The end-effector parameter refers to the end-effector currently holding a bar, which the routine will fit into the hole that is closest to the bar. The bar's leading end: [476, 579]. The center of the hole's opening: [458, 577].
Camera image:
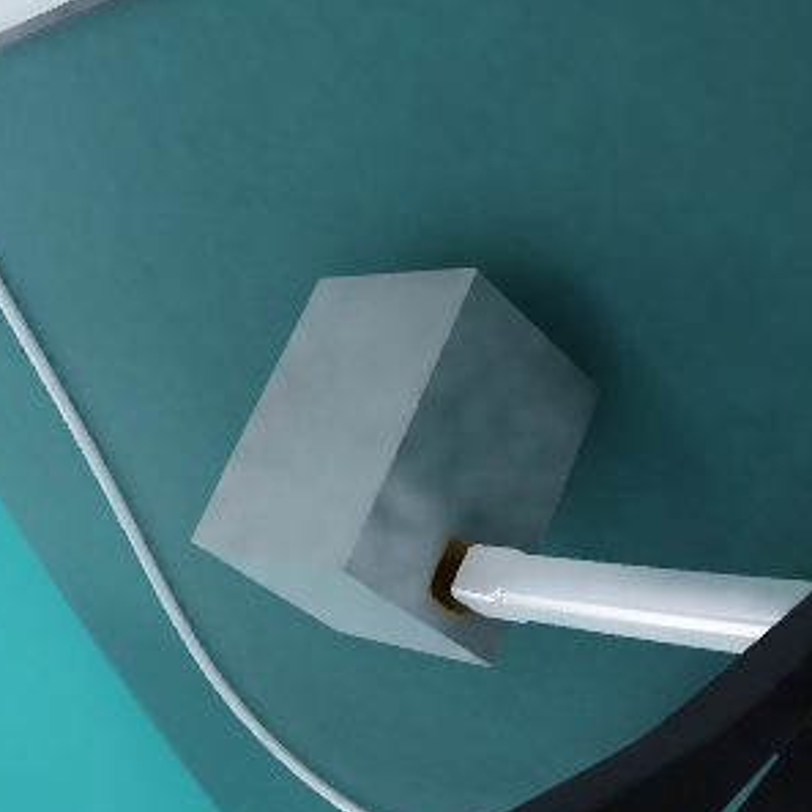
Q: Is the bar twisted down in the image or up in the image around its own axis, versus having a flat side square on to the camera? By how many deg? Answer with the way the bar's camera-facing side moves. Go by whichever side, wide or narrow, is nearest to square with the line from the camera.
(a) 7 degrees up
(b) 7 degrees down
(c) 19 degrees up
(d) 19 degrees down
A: c
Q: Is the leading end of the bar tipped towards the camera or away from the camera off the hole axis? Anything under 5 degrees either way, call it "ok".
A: Away
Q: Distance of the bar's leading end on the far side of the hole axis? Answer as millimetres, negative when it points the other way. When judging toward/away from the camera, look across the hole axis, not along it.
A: 1
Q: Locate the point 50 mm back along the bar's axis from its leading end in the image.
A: [709, 610]
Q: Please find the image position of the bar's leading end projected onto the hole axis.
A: [473, 580]
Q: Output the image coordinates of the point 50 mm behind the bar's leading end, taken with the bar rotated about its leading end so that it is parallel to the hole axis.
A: [741, 619]
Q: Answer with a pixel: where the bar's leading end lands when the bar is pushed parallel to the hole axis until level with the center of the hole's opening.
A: [462, 577]
